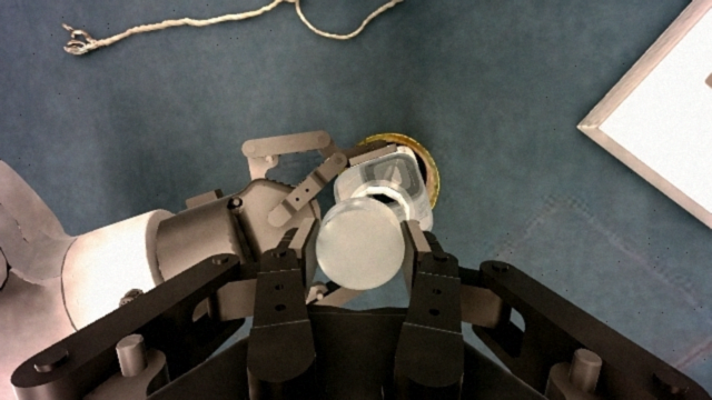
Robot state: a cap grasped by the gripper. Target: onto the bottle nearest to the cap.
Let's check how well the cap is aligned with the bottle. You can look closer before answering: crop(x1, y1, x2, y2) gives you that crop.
crop(300, 140, 450, 290)
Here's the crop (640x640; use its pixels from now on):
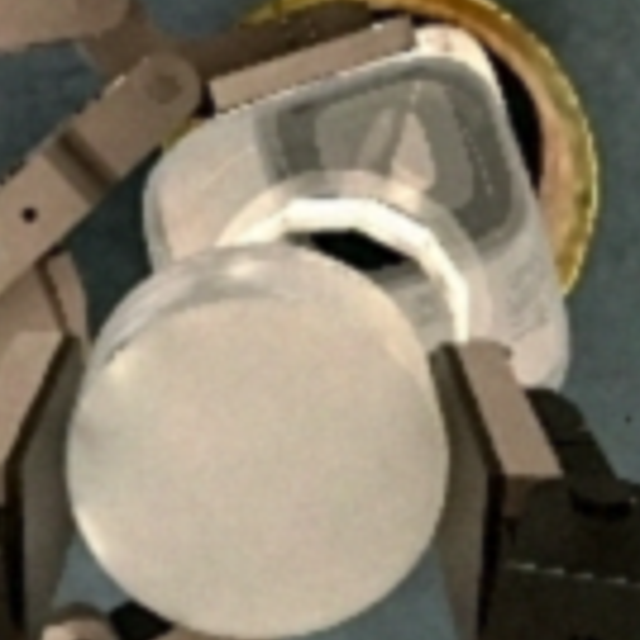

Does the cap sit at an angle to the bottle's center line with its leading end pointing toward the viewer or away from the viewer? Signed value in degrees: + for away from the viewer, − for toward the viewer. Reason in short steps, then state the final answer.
If it were straight, the cap would be seen about 20° from end-on
It's seen about 23° from end-on
Its tail end leans 23 - 20 = 3° away from the viewer, so its leading end points toward the viewer
Answer: -3

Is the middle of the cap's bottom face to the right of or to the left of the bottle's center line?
left

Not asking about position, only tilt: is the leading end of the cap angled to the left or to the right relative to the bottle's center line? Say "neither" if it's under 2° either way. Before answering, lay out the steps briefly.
Leading end at (258, 409)
10 mm back along its center line: (256, 444)
If it were straight, that would be at (245, 437)
The difference has a component of 12.6 px to the right
At about 9.18 px/mm, that's 12.6 / 9.18 = 1.4 mm
Its tail end leans asin(1.4 / 10) = 8° that way, so its leading end points to the left
Answer: left

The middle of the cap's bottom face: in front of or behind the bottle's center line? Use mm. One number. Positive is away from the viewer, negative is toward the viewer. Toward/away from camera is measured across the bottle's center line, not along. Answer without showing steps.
6.0

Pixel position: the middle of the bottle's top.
(328, 352)

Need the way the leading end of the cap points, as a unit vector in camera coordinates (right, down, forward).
[0.03, -0.28, 0.96]

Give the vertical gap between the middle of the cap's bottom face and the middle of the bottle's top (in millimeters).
11.9 mm

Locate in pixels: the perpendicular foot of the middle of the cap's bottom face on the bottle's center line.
(319, 380)

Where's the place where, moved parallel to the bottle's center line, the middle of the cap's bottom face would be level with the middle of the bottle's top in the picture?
(271, 380)
